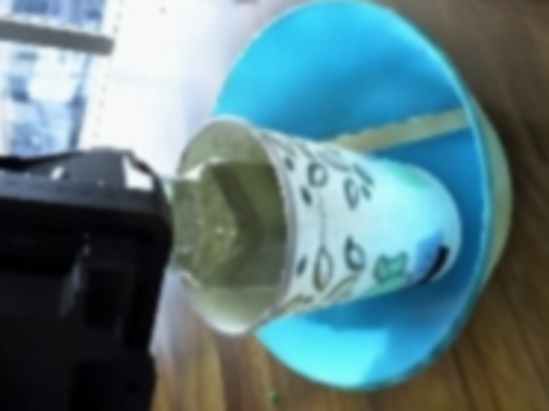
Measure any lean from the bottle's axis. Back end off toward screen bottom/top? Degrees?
Toward screen bottom, 9°

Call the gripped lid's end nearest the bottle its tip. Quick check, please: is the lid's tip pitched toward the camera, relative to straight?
No

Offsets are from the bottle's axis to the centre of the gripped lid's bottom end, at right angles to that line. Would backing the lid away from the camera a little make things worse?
No
